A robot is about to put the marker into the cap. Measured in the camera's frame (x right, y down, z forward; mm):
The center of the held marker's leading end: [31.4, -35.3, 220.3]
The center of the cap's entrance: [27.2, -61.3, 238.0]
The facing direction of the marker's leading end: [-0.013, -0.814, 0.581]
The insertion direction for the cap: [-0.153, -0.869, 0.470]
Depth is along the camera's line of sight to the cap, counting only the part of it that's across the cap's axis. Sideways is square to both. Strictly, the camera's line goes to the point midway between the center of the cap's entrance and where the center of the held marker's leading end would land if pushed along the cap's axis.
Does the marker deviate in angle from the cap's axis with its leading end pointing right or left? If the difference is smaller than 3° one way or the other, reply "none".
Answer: Right
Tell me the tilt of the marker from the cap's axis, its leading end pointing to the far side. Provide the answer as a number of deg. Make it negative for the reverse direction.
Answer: 9
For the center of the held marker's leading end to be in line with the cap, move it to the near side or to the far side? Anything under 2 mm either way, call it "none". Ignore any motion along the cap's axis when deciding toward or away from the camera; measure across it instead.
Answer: Far side
